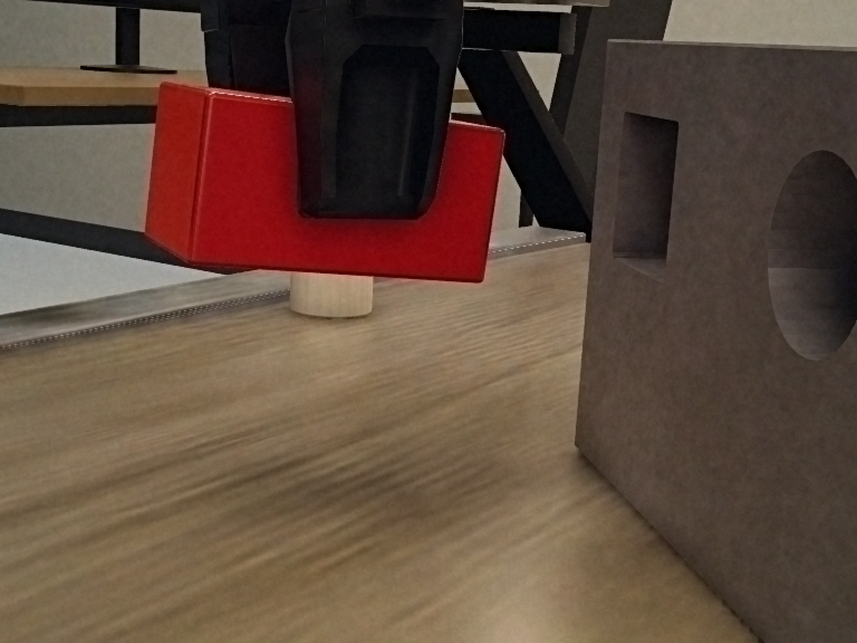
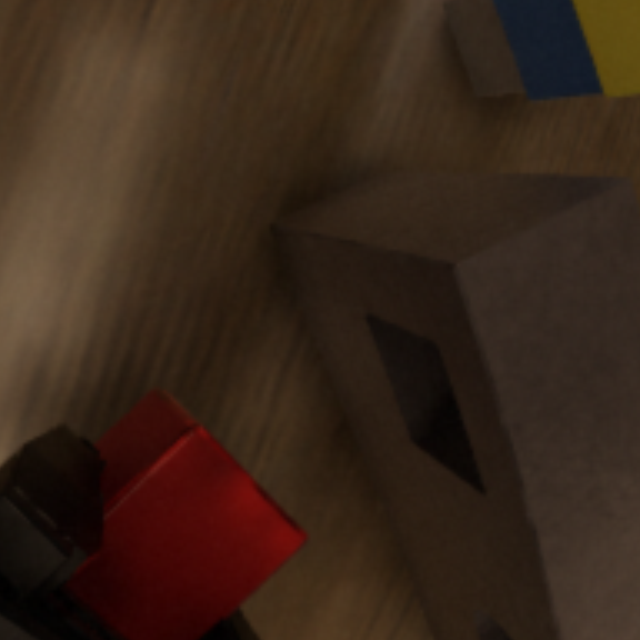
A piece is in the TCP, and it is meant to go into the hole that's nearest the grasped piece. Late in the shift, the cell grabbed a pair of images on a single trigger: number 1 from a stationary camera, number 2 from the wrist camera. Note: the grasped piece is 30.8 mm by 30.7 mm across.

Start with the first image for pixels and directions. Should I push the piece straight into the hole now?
No. Tilt the piece's back end 3 deg toward the bottom of the picture and 17 deg to the far side, pivoting on its leading end. Move the piece 2 mm toward the top of the picture and 7 mm to the near side. Then slide it straight in.
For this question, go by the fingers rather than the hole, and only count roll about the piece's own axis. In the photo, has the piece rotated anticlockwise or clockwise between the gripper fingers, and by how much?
It has rotated 5° clockwise between the fingers.
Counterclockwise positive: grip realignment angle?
+5°
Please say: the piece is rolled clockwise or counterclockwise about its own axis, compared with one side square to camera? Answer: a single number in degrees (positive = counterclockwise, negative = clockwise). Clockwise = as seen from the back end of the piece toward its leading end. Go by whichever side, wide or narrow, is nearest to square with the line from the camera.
-5
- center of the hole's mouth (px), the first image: (643,194)
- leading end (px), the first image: (460,197)
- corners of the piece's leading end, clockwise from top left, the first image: (437,116), (509,129), (485,284), (417,257)
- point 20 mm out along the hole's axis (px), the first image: (550,191)
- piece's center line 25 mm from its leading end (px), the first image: (351,186)
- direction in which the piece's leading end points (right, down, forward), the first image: [0.88, 0.04, 0.47]
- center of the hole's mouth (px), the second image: (422,399)
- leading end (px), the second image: (231,457)
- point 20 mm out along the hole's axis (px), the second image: (331,448)
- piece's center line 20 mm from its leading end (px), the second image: (152,532)
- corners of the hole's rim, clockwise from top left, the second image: (362,310), (437,343), (487,497), (411,442)
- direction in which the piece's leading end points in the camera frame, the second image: [0.72, -0.68, 0.13]
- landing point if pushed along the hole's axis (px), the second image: (406,366)
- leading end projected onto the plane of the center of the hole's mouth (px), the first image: (631,202)
